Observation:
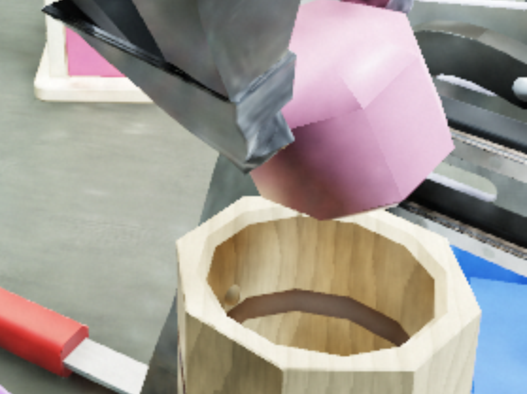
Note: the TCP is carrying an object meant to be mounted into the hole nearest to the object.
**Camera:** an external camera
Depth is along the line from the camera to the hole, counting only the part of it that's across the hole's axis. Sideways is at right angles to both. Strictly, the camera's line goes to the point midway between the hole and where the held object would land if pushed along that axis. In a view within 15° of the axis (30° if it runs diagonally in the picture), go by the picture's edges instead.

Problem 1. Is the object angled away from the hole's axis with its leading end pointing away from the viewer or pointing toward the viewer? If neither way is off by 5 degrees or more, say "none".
Away
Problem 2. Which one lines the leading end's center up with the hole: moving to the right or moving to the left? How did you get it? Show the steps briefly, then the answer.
Leading end at (360, 172), hole at (320, 274)
Gap along the axis ≈ 18.4 mm
Pushed straight in, it lands at (354, 273)
Its miss has a component of 34.4 px to the right
Scale that way ≈ 6.95 px/mm
Offset = 34.4 / 6.95 = 4.9 mm
Answer: Left
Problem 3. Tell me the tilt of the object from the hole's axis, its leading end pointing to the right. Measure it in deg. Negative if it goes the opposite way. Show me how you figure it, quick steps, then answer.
Leading end at (360, 172)
20 mm back along its center line: (313, 67)
If it were straight, that would be at (368, 52)
The difference has a component of 54.3 px to the left
At about 7.6 px/mm, that's 54.3 / 7.6 = 7.1 mm
Its top leans asin(7.1 / 20) = 21° that way, so its leading end points to the right
Answer: +21
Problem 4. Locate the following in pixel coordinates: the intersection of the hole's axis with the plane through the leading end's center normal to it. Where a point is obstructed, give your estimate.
(324, 173)
